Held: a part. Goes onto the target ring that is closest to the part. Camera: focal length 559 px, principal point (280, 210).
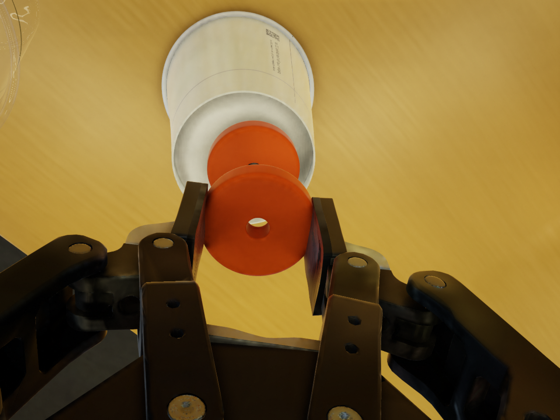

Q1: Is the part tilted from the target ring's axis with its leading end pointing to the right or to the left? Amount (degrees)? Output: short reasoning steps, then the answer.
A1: Leading end at (258, 214)
10 mm back along its center line: (257, 229)
If it were straight, that would be at (259, 229)
The difference has a component of 1.8 px to the left
At about 3.14 px/mm, that's 1.8 / 3.14 = 0.6 mm
Its tail end leans asin(0.6 / 10) = 3° that way, so its leading end points to the right
Final answer: Right, 3°

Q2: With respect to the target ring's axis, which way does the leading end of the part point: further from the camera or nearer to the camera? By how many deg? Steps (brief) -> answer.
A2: If it were straight, the part would be seen about 28° from end-on
It's seen about 27° from end-on
Its tail end leans 28 - 27 = 1° nearer to the camera, so its leading end points further from the camera
Final answer: Further, 1°

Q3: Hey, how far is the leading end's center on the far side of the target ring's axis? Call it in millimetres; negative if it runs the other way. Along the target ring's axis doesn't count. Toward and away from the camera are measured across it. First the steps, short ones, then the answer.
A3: Leading end at (258, 214), target ring at (253, 171)
Gap along the axis ≈ 40.7 mm
Pushed straight on, it lands at (252, 167)
Its miss has a component of 4.5 px nearer to the camera
Scale that way ≈ 2.3 px/mm
Offset = 4.5 / 2.3 = 2.0 mm
Final answer: -2.0

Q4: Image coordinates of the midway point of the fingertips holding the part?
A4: (257, 217)

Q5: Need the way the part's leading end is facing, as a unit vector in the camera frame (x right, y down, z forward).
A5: [-0.03, -0.45, 0.89]

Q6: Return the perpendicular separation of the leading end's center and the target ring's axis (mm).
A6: 2.0 mm
